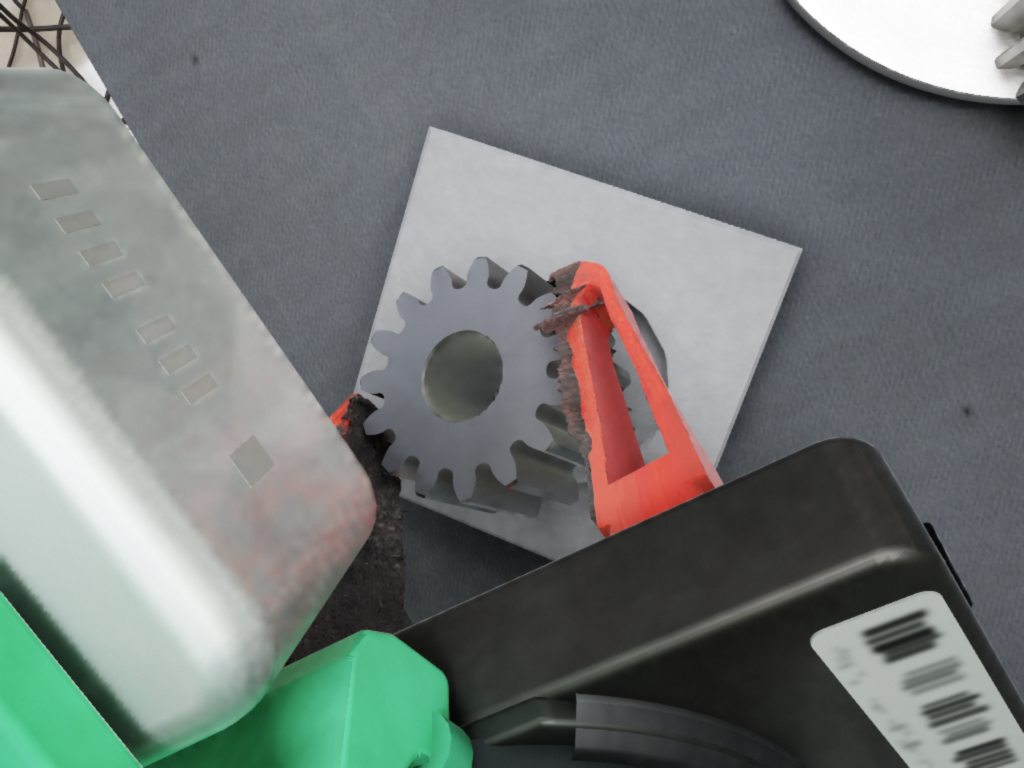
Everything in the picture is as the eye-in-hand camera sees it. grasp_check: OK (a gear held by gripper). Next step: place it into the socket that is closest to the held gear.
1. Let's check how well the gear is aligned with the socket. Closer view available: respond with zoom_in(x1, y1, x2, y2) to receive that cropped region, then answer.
zoom_in(360, 200, 800, 640)
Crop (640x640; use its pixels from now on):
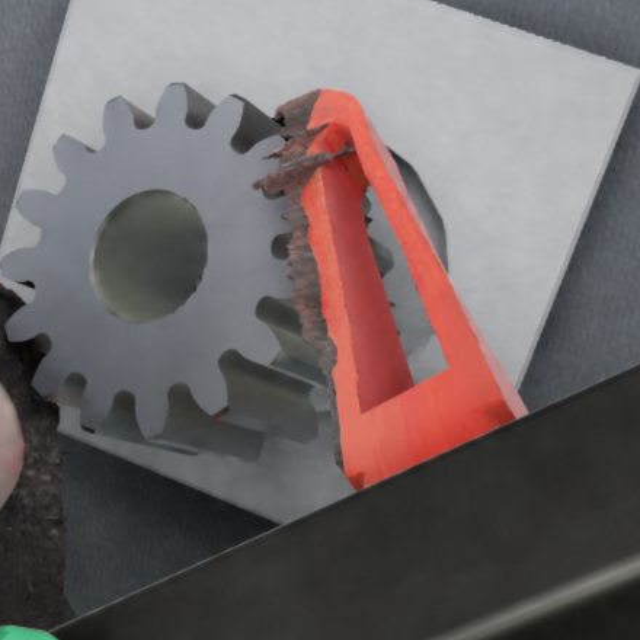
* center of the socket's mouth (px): (297, 265)
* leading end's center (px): (243, 301)
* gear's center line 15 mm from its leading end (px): (189, 275)
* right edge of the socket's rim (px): (450, 271)
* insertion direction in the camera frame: [0.26, -0.16, 0.95]
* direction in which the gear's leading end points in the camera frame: [0.45, 0.23, 0.86]
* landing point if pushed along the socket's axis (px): (297, 260)
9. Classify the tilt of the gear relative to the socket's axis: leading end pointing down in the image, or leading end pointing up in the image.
down
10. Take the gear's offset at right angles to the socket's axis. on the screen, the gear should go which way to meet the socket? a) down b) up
a
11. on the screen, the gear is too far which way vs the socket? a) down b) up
b
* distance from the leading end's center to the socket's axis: 0.8 mm
